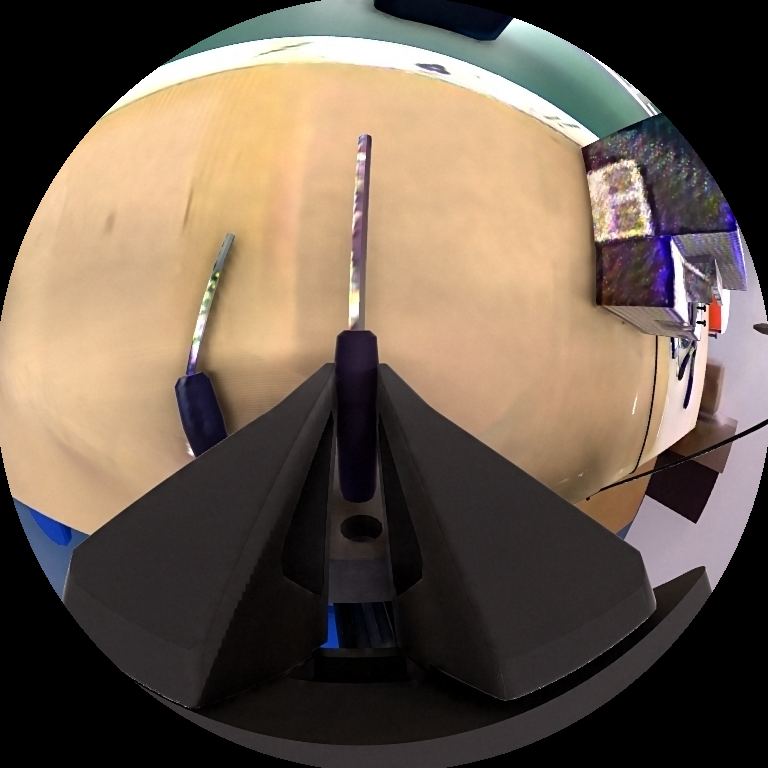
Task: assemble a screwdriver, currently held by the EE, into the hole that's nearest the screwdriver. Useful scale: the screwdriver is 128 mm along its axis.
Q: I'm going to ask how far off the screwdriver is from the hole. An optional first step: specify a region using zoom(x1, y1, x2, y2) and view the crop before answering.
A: zoom(220, 330, 470, 580)
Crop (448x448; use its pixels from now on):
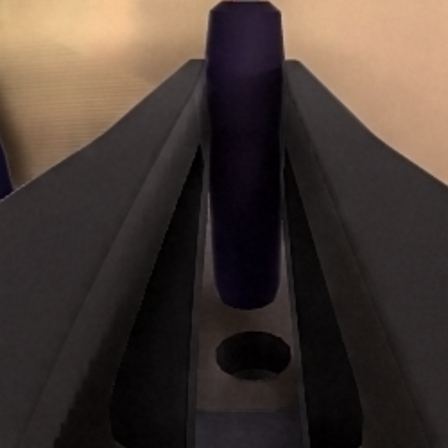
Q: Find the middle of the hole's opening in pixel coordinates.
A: (253, 354)
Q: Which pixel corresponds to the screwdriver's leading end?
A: (247, 297)
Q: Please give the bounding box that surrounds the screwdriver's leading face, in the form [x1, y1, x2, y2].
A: [218, 281, 277, 314]
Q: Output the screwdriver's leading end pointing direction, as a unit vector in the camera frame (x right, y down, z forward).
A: [-0.02, 0.98, 0.18]
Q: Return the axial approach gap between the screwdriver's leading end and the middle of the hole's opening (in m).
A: 0.011 m
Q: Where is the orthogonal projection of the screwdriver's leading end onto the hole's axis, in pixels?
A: (251, 310)
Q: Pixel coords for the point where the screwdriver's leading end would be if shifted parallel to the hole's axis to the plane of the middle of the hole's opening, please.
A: (249, 340)
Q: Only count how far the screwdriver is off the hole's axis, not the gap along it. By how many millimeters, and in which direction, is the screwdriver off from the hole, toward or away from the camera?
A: 5 mm away from the camera
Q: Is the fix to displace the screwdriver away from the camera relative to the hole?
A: No
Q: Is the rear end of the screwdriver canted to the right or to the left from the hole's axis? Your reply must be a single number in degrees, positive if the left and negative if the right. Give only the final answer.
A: 0
